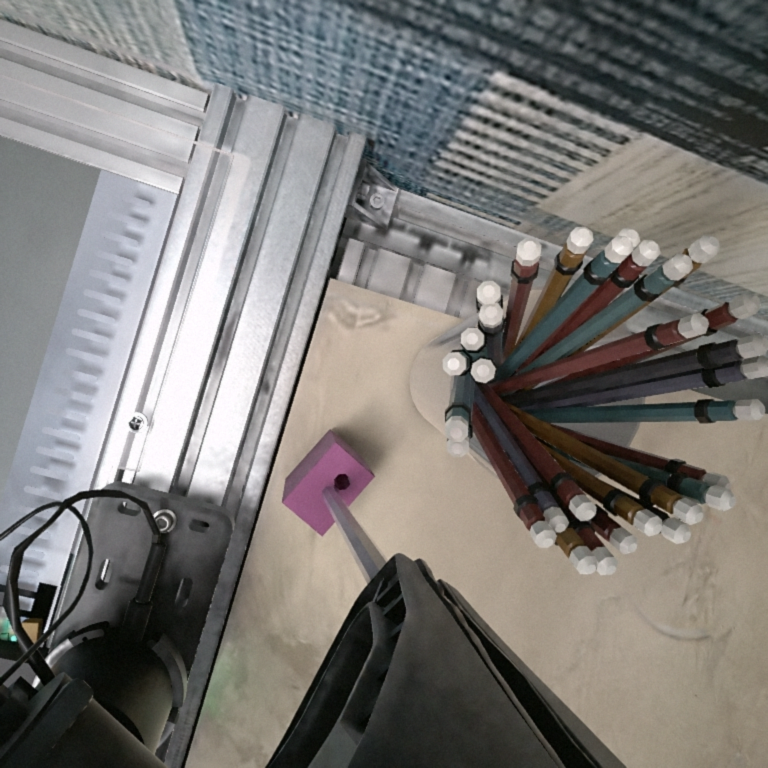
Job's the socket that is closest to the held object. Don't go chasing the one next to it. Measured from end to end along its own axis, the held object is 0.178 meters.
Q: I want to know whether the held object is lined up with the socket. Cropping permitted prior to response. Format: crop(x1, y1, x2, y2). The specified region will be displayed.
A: crop(280, 450, 380, 550)
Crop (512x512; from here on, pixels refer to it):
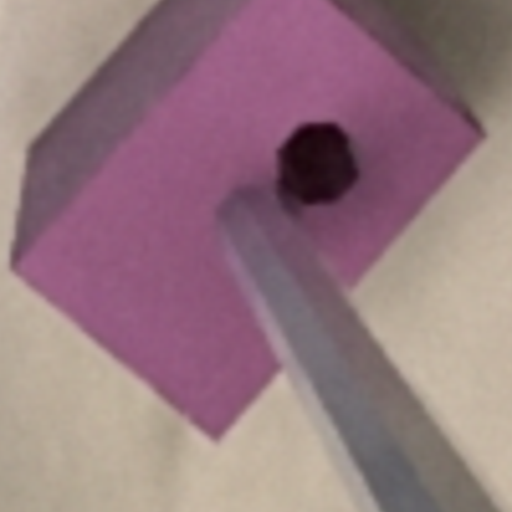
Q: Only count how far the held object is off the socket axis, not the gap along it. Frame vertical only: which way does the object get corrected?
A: Toward the top
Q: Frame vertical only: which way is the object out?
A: Toward the bottom
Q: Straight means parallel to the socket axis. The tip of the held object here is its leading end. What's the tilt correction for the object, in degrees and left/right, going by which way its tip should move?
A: 2° right
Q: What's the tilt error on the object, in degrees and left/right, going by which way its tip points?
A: 2° left
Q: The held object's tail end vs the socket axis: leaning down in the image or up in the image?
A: up
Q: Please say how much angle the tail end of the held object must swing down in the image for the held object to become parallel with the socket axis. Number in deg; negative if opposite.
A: 5
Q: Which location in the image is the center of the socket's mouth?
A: (319, 163)
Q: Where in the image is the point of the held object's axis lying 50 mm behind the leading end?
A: (308, 313)
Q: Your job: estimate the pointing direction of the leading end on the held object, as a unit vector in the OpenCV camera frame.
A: [-0.19, 0.05, 0.98]
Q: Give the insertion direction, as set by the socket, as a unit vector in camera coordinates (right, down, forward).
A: [-0.14, -0.03, 0.99]
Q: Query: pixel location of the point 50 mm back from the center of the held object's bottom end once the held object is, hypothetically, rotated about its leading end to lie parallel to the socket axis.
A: (280, 369)
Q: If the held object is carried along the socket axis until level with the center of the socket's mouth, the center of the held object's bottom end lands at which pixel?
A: (249, 213)
